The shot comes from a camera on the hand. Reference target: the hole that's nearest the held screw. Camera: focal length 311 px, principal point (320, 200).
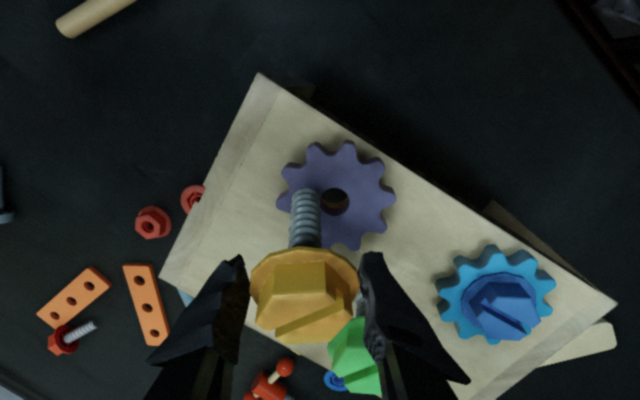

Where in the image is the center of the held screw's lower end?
(307, 196)

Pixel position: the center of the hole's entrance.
(334, 202)

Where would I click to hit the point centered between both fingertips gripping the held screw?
(303, 255)

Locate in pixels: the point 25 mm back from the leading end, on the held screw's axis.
(306, 236)

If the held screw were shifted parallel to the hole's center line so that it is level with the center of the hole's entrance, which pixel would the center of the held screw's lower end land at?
(308, 192)

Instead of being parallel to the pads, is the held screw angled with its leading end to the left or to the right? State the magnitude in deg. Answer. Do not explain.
0°

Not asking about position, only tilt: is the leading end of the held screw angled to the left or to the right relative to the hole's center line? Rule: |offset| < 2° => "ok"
left

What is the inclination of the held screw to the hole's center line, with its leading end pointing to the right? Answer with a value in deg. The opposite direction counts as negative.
-10

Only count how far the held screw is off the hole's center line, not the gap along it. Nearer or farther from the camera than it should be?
nearer

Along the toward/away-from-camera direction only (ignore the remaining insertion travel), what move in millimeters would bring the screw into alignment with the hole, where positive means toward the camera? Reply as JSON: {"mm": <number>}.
{"mm": -1.2}

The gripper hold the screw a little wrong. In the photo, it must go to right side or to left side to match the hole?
Right side

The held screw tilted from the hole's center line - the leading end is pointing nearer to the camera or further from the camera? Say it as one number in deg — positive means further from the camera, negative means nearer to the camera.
-14
